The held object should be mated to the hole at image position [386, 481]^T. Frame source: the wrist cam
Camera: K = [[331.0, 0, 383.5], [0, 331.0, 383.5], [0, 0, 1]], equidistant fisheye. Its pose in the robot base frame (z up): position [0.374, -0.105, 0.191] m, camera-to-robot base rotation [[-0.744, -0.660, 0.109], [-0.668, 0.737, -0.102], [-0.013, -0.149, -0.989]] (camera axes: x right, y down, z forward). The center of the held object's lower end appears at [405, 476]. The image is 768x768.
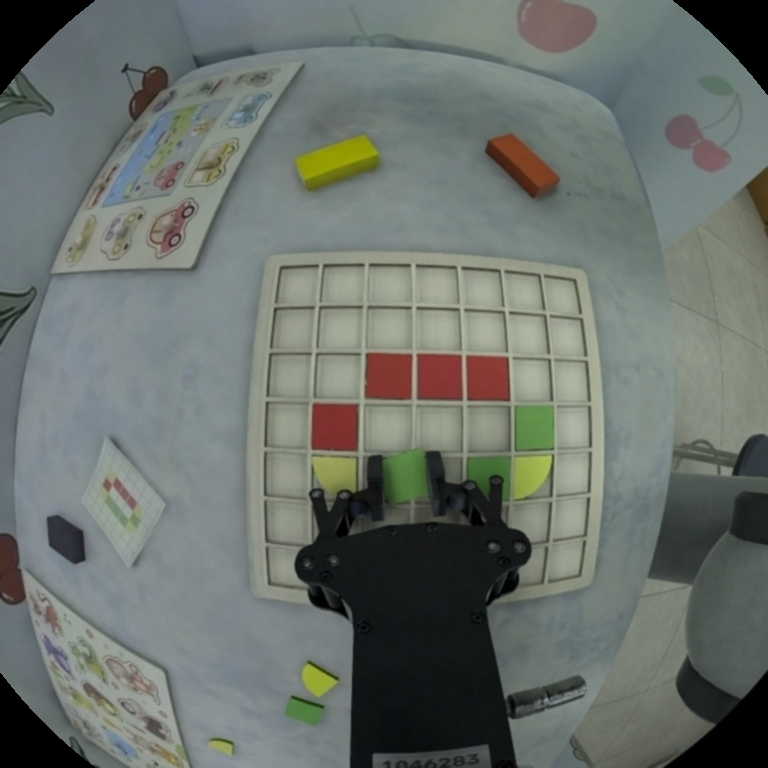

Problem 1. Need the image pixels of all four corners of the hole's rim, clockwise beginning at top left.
[363, 456], [411, 457], [410, 504], [362, 503]
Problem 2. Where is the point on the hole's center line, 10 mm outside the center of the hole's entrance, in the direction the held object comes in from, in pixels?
[386, 483]
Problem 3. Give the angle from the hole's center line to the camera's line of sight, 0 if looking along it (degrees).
8 degrees
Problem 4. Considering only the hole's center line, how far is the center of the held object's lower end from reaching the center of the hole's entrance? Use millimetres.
Can't tell exactly when looking along the axis: about 0 to 11 mm. A look from the side would settle it.
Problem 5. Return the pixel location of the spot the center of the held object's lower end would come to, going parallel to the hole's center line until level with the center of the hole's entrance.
[405, 475]
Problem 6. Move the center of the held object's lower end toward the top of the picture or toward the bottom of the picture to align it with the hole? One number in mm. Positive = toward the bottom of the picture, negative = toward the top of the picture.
2.8
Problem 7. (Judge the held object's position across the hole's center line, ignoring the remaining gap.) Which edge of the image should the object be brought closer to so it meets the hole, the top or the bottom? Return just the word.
bottom
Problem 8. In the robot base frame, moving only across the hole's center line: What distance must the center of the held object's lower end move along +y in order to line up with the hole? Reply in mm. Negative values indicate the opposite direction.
9.0
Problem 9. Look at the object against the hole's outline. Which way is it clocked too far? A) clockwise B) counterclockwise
B
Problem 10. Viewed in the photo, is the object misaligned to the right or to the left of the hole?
Right
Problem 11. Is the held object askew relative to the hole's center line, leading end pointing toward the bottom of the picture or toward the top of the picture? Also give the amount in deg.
Hard to tell from this view: somewhere between 9 degrees up and 27 degrees down. A closer look or another angle would help.
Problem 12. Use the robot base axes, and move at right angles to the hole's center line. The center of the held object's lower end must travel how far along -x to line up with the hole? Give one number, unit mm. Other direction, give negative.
-5.8
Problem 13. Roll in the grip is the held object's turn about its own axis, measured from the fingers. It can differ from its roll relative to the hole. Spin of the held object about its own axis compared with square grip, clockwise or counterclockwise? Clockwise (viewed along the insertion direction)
Counterclockwise
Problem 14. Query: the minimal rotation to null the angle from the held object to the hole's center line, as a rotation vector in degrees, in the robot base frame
[0, -1, 0]
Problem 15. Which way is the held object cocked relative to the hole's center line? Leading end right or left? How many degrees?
Unclear from this view: somewhere between 15 degrees left and 20 degrees right. I'd look again from closer, or from another side.
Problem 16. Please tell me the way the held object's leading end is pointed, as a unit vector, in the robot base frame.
[-0.02, 0.00, -1.00]
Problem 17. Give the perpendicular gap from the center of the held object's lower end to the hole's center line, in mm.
10.7 mm
